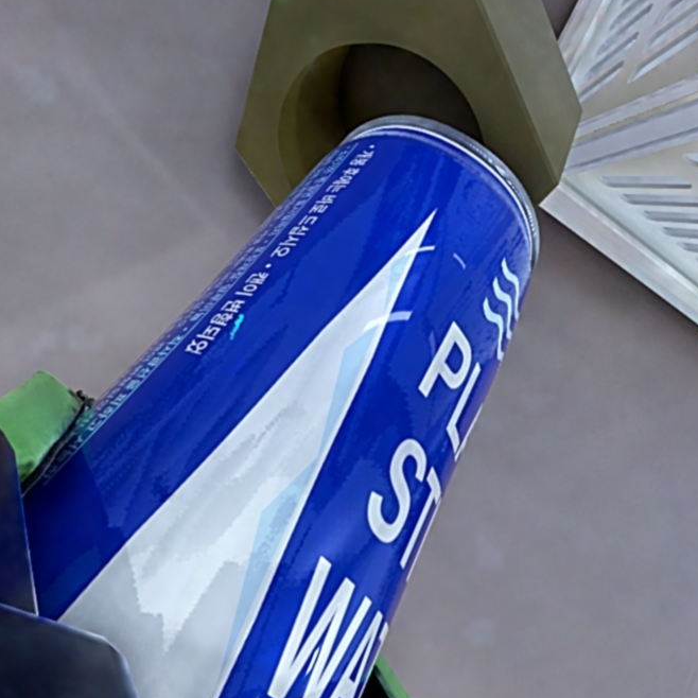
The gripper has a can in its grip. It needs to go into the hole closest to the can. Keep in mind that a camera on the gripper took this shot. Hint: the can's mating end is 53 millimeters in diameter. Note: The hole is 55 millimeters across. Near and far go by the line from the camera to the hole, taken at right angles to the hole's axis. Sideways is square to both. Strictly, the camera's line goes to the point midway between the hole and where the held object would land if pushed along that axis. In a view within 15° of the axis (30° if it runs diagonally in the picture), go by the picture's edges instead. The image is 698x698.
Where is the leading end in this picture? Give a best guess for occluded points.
[423, 225]

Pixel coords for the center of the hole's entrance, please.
[374, 164]

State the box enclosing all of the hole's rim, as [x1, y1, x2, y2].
[278, 42, 485, 257]

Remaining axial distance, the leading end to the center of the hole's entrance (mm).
13.7 mm

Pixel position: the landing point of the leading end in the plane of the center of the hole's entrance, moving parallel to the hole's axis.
[441, 195]

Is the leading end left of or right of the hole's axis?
right

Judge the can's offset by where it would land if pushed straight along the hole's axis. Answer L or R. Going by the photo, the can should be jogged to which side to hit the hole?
L

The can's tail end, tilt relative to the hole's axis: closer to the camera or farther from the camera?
farther

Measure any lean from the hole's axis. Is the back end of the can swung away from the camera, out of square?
Yes
